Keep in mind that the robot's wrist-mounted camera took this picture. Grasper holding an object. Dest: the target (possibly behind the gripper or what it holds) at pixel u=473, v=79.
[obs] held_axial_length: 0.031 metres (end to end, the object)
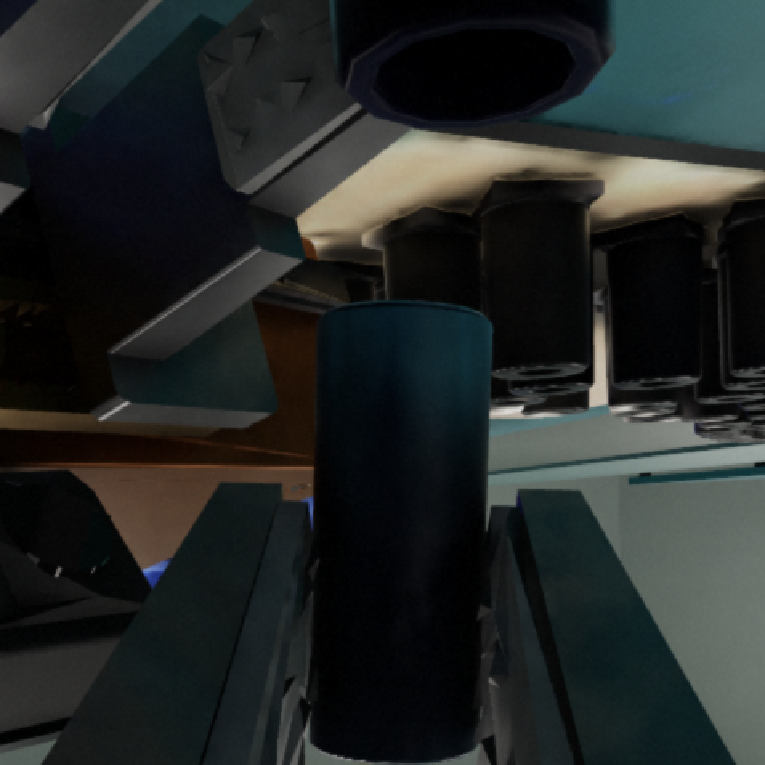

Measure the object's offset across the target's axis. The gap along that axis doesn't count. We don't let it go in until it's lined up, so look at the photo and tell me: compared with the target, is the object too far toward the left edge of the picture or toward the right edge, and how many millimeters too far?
Toward the left edge, 6 mm
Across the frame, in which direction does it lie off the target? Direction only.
left
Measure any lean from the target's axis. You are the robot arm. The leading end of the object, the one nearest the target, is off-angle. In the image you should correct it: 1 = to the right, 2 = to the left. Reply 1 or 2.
2
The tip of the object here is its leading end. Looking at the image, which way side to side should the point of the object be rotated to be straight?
Left
